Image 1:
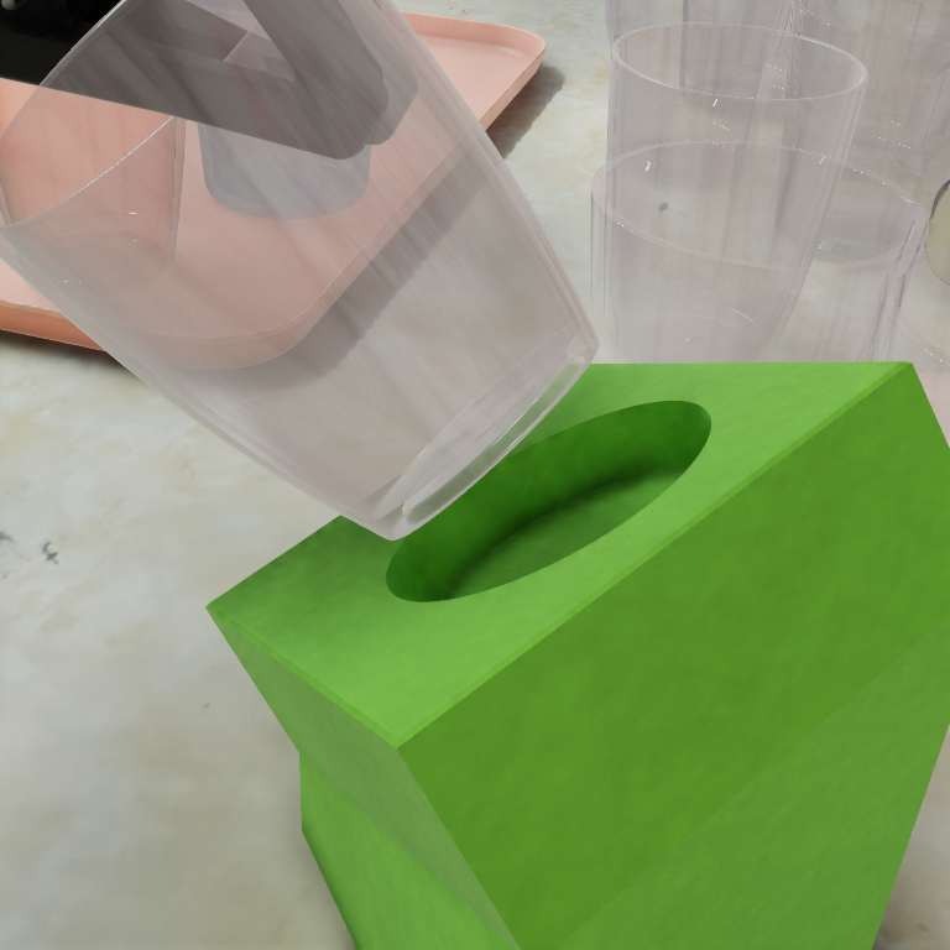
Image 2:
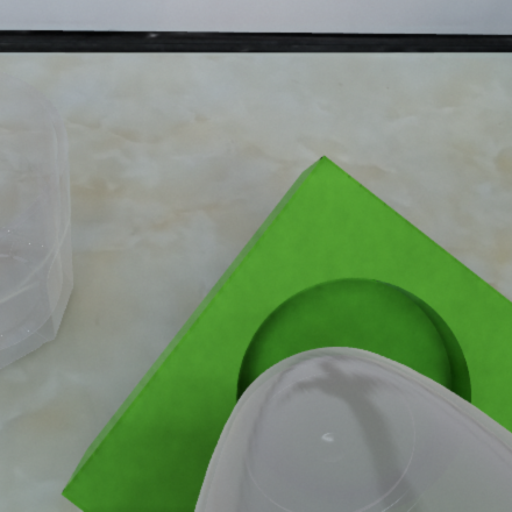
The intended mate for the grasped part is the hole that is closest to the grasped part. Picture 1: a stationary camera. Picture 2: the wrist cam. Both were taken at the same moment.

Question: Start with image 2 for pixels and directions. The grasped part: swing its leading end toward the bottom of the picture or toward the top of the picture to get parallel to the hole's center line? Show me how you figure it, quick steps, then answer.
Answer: Leading end at [329, 441]
20 mm back along its center line: [350, 498]
If it were straight, that would be at [348, 471]
The difference has a component of 28.9 px toward the bottom of the picture
At about 5.08 px/mm, that's 28.9 / 5.08 = 5.7 mm
Its rear end leans asin(5.7 / 20) = 17° that way, so its leading end points toward the top of the picture
Answer: down
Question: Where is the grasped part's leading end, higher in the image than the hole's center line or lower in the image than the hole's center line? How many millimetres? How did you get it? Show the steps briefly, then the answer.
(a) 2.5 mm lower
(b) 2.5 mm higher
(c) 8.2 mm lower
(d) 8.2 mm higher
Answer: Leading end at [329, 441], hole at [354, 396]
Gap along the axis ≈ 8.8 mm
Pushed straight in, it lands at [322, 430]
Its miss has a component of 34.2 px toward the bottom of the picture
Scale that way ≈ 4.15 px/mm
Offset = 34.2 / 4.15 = 8.2 mm
Answer: c
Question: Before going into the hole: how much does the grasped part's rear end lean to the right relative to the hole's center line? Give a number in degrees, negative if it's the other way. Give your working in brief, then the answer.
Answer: Leading end at [329, 441]
20 mm back along its center line: [350, 498]
If it were straight, that would be at [348, 471]
The difference has a component of 2.0 px to the right
At about 5.0 px/mm, that's 2.0 / 5.0 = 0.4 mm
Its rear end leans asin(0.4 / 20) = 1° that way, so its leading end points to the left
Answer: 1
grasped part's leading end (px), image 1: [494, 440]
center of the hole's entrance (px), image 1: [544, 495]
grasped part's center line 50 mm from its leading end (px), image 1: [281, 216]
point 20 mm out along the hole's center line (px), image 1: [485, 387]
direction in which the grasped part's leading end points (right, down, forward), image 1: [0.69, 0.72, 0.13]
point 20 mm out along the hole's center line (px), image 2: [376, 417]
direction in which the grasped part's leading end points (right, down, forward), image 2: [-0.05, -0.26, 0.96]
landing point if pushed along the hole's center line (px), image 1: [518, 485]
